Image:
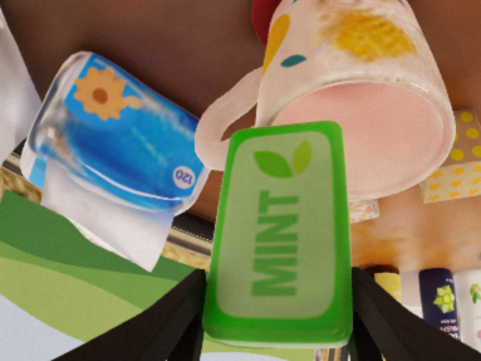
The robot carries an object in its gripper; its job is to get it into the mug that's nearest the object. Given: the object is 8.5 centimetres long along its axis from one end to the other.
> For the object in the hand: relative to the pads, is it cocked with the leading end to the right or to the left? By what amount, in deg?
right, 1°
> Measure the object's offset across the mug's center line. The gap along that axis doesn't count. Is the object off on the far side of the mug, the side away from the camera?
No
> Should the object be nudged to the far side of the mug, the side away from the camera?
Yes
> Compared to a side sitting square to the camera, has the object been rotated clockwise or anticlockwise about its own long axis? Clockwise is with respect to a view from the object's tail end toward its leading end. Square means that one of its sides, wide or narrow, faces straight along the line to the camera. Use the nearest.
anticlockwise
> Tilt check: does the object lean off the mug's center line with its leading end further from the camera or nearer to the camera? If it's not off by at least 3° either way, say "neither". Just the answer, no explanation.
neither
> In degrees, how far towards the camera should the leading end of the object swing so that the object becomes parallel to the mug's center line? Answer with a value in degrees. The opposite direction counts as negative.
0
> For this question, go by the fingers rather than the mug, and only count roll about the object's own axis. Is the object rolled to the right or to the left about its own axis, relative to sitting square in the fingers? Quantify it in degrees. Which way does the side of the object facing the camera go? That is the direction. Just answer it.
left, 14°
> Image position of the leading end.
(289, 138)
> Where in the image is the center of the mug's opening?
(356, 152)
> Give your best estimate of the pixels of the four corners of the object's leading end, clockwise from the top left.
(234, 127), (336, 116), (340, 149), (248, 157)
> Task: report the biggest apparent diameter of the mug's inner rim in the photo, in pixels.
182 px
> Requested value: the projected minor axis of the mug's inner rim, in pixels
114 px
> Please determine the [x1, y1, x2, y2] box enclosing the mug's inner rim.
[265, 83, 446, 198]
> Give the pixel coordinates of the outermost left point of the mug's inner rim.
(265, 154)
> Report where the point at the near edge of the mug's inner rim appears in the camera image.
(362, 82)
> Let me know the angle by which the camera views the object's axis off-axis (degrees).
51°
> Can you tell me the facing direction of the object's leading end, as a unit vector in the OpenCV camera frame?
[0.04, -0.80, 0.60]
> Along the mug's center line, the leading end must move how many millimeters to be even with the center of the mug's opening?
0.9 mm
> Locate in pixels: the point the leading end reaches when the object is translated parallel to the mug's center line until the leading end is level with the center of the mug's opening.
(289, 137)
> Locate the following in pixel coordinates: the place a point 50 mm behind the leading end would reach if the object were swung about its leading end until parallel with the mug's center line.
(282, 248)
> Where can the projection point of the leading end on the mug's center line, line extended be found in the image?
(357, 154)
